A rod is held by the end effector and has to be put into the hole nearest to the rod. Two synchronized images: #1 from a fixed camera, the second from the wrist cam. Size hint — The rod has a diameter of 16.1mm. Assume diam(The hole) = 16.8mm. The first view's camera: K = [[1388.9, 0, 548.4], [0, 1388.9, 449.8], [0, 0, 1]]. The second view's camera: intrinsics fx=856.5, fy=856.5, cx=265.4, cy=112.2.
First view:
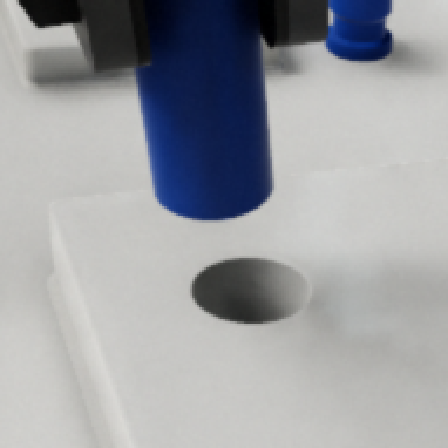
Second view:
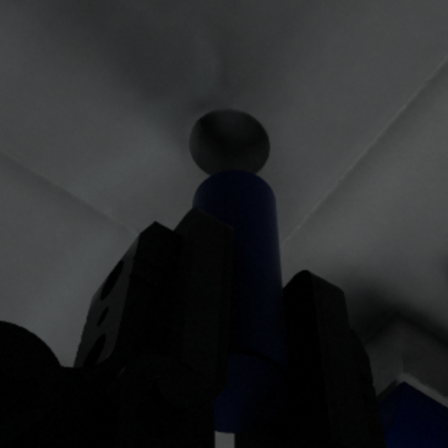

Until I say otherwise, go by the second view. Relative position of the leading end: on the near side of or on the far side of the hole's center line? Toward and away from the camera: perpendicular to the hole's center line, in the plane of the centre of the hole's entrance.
Far side
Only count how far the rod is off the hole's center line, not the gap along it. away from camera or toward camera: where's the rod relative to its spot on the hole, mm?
away from camera, 3.1 mm
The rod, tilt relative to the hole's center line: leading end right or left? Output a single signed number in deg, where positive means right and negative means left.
-6
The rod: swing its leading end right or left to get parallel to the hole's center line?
Right
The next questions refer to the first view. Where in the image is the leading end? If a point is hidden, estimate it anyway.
[214, 188]
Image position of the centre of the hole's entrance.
[251, 289]
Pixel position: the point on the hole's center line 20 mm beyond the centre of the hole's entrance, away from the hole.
[250, 166]
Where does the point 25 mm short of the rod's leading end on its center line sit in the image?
[194, 20]
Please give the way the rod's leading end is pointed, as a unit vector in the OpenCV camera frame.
[-0.07, 0.70, 0.71]
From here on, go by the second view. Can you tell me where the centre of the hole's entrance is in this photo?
[228, 145]
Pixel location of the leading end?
[234, 204]
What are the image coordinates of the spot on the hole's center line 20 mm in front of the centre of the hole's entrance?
[216, 197]
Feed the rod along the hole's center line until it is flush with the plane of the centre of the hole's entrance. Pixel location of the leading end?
[243, 162]
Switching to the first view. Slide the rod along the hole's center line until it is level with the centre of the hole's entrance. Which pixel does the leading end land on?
[217, 287]
